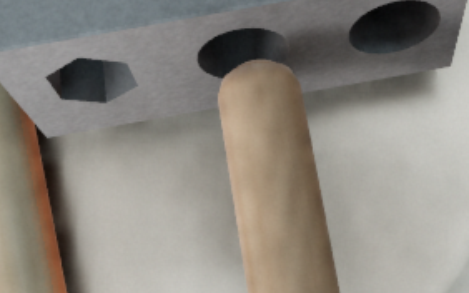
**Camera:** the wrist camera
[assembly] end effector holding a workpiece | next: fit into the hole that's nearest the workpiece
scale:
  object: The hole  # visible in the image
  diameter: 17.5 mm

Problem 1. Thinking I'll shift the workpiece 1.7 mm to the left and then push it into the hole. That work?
Not yet. Swing the workpiece's rear end 6° nearer to the camera, pivoting on its leading end. Then make that move, and push it straight in.
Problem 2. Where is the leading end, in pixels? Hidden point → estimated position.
(255, 69)
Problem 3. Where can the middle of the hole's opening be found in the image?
(243, 55)
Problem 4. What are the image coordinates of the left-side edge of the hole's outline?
(197, 62)
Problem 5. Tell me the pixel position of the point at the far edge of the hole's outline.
(247, 78)
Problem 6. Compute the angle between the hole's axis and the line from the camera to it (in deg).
58
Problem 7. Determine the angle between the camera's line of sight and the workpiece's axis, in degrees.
65
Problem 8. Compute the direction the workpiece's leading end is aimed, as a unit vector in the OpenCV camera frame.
[-0.17, -0.94, 0.29]
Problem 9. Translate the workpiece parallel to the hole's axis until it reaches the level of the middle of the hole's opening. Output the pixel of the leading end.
(252, 54)
